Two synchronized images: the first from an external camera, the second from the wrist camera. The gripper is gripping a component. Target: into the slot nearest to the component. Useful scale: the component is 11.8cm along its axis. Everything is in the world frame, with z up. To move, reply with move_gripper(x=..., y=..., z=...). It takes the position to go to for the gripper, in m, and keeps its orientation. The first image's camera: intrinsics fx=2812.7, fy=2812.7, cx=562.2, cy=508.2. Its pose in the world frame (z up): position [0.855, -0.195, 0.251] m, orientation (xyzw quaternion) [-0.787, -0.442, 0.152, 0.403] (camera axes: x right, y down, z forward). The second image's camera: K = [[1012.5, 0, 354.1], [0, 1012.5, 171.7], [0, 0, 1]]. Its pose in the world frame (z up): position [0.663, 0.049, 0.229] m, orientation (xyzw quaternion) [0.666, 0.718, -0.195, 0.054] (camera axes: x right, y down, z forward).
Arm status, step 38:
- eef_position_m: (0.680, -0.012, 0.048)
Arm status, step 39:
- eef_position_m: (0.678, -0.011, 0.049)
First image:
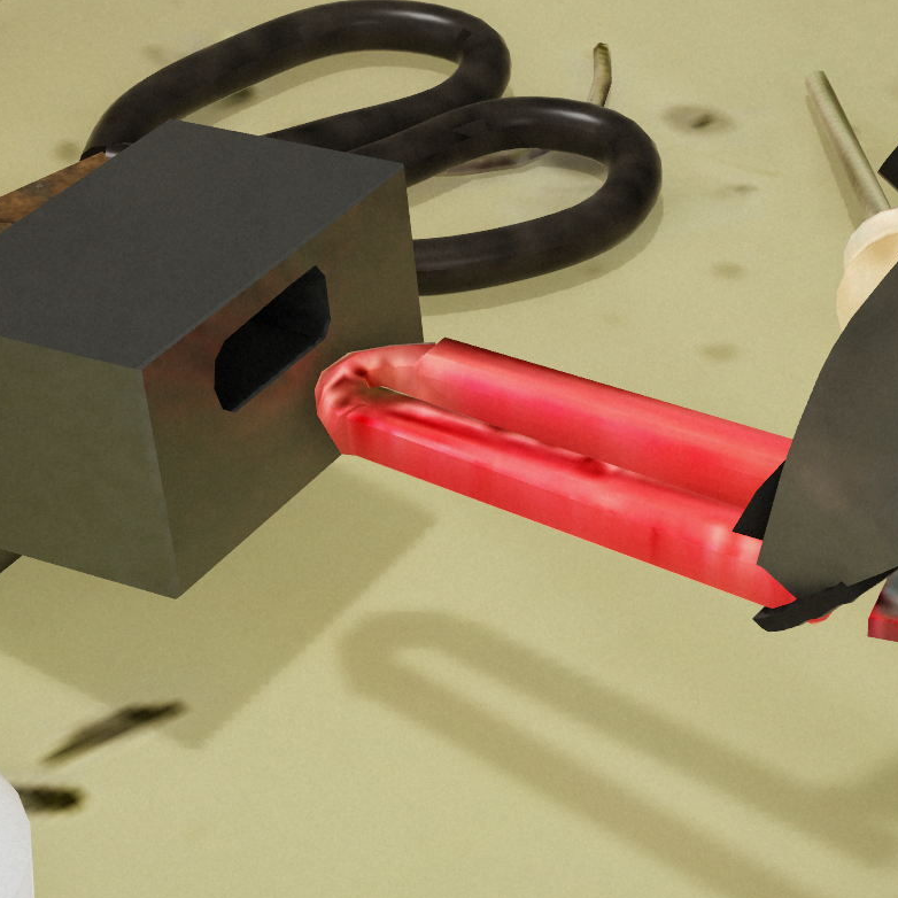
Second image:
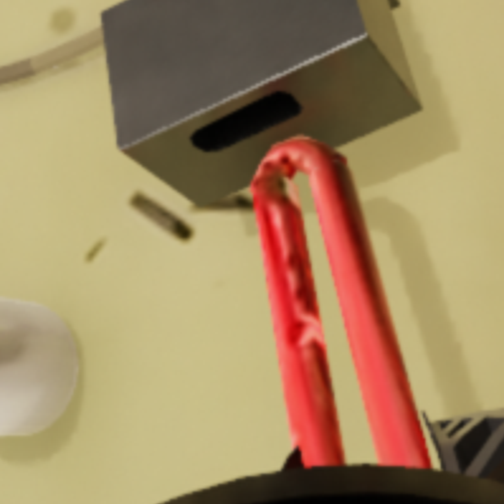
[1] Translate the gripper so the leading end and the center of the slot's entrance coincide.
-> move_gripper(x=0.676, y=-0.019, z=0.056)

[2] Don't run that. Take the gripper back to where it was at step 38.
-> move_gripper(x=0.680, y=-0.012, z=0.048)
